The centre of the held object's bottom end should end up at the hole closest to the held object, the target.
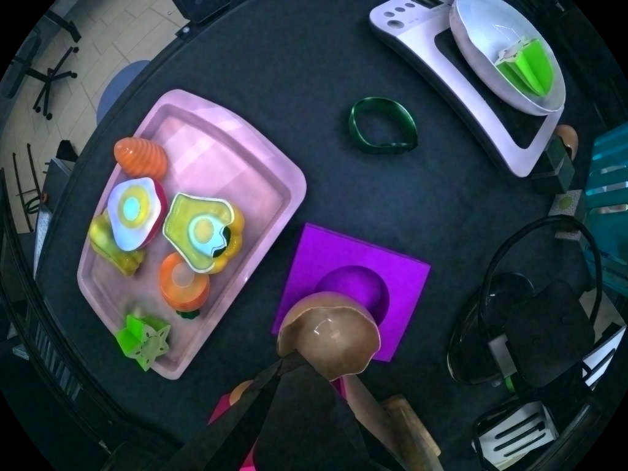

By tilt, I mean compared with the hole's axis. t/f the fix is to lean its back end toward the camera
true

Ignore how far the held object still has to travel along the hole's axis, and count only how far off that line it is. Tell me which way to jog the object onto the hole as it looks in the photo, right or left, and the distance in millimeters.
Right, 14.3 millimeters

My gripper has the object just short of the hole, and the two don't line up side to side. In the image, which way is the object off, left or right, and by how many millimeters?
Left, 14.3 mm

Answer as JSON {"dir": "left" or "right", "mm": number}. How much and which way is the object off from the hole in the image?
{"dir": "left", "mm": 14.3}
